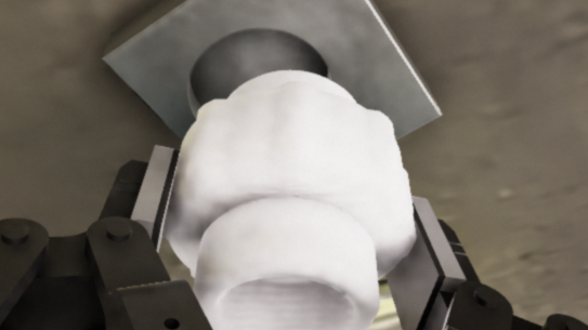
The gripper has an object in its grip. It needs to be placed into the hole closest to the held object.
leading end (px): x=291, y=120
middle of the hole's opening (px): x=260, y=93
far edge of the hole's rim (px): x=266, y=150
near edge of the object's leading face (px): x=286, y=67
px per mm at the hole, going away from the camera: 2.7
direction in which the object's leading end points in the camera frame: [0.04, -0.67, 0.74]
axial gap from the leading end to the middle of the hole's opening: 8.3 mm
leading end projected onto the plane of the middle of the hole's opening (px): x=289, y=105
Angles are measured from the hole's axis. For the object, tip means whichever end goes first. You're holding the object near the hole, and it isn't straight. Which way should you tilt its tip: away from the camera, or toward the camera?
away
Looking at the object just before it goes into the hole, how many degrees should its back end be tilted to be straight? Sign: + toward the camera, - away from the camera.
+8°
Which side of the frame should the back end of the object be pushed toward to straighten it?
Right
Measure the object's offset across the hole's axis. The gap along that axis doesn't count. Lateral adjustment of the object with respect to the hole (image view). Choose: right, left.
Left
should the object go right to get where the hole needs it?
no
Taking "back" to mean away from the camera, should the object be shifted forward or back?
forward
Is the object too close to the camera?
No.
